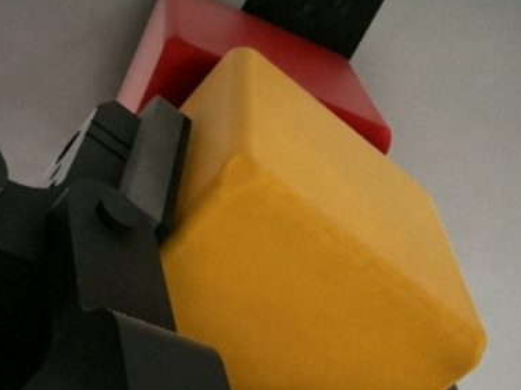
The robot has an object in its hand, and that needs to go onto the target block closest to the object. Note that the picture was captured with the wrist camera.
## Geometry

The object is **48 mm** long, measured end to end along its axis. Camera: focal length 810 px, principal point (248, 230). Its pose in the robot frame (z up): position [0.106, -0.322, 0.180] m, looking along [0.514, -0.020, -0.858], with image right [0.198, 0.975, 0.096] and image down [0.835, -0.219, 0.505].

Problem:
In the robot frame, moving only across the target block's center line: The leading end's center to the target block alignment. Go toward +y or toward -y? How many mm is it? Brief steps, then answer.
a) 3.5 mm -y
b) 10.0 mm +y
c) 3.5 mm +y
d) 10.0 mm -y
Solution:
Move to the right ≈ -3.5 mm, along [0.03, 1.00, 0.00]
Move away from the viewer ≈ -0.6 mm, along [1.00, -0.03, 0.00]
y: -3.5 × 1.0 + -0.6 × -0.03 = -3.5 mm
So: a
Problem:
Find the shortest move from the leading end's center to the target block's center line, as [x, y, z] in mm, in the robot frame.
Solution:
[-0.7, -3.5, 0.0]
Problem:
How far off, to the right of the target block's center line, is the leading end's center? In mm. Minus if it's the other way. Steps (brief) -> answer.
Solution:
Leading end at (256, 205), target block at (236, 196)
Gap along the axis ≈ 4.2 mm
Pushed straight on, it lands at (254, 195)
Its miss has a component of 17.8 px to the right
Scale that way ≈ 5.11 px/mm
Offset = 17.8 / 5.11 = 3.5 mm
So: 3.5
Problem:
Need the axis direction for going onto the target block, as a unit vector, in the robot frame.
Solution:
[0.00, 0.00, -1.00]
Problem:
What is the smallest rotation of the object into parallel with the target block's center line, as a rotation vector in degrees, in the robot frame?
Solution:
[-5, 0, 0]
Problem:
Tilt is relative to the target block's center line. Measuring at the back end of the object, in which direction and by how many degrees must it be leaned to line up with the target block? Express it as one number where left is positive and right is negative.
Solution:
-5°
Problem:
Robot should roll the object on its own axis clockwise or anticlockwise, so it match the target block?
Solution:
anticlockwise
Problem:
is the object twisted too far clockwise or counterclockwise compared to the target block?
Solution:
clockwise
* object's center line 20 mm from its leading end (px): (257, 263)
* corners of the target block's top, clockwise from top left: (170, 40), (399, 138), (289, 321), (79, 251)
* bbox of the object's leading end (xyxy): [83, 35, 432, 341]
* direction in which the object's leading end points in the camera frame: [0.00, -0.52, 0.85]
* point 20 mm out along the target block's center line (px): (245, 249)
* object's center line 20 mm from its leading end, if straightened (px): (268, 261)
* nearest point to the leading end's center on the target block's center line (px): (238, 206)
